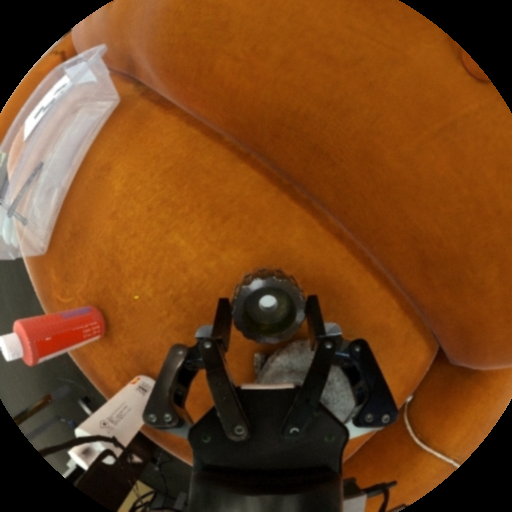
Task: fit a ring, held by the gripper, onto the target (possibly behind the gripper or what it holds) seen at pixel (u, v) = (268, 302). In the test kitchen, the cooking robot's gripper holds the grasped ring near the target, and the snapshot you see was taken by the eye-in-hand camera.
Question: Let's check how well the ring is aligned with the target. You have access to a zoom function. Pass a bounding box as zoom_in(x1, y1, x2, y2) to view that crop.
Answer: zoom_in(220, 250, 340, 370)
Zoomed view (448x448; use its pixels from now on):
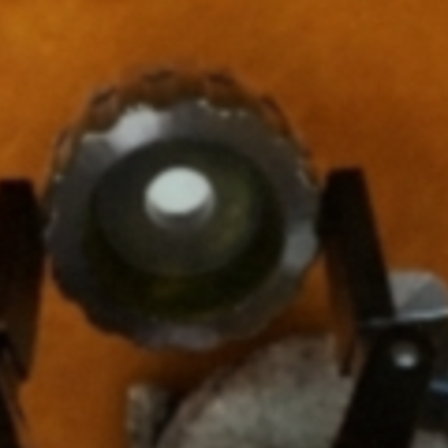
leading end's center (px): [177, 182]
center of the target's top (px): [180, 197]
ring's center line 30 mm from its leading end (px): [183, 232]
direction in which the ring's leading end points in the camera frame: [0.02, -0.14, 0.99]
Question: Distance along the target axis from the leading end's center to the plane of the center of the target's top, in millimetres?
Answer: Hard to tell from nearly end-on: roughly 3 to 23 mm. A look from the side would settle it.
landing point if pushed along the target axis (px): [177, 177]
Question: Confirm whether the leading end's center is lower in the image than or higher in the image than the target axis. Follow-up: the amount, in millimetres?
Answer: higher, 4.9 mm
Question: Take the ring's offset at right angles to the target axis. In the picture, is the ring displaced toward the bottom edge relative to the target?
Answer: No
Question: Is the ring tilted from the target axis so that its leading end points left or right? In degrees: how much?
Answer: left, 1°
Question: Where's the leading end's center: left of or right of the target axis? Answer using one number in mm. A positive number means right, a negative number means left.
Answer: -0.9
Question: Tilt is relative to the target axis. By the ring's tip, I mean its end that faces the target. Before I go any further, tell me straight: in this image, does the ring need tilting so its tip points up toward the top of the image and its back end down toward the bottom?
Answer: No
